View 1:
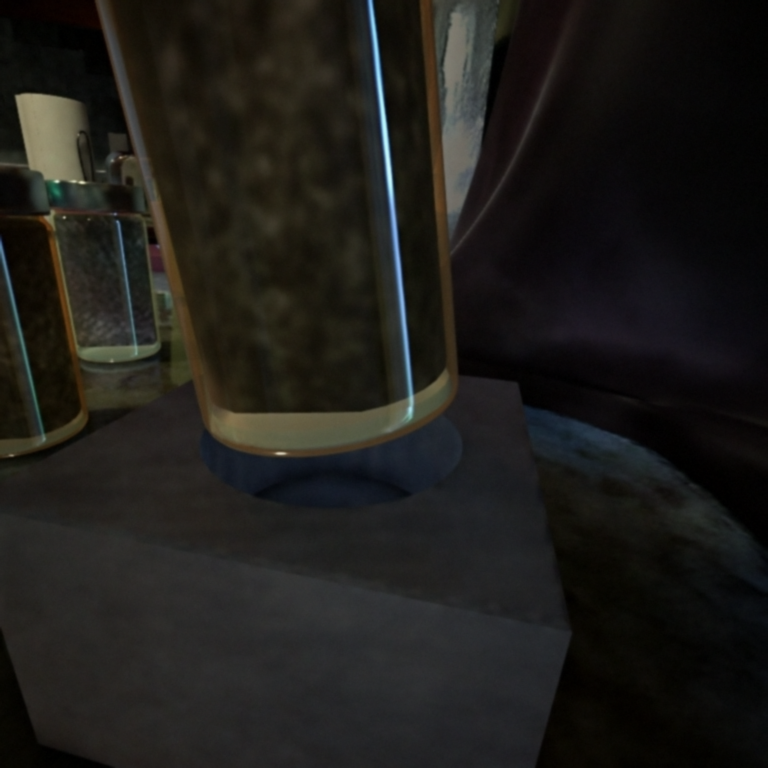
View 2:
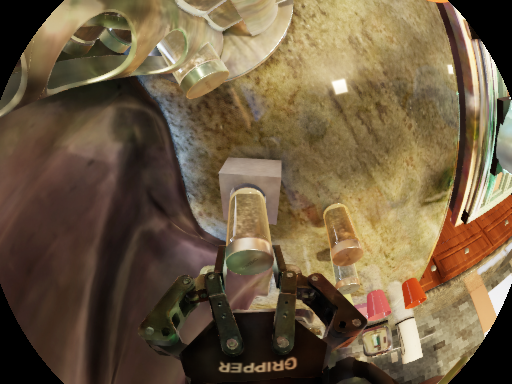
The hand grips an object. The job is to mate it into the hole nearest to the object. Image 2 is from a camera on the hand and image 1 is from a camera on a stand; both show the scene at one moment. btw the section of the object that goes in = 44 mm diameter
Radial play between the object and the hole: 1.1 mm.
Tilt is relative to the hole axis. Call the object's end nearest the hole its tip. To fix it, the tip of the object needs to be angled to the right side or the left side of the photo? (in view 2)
It needs to be angled to the right side.
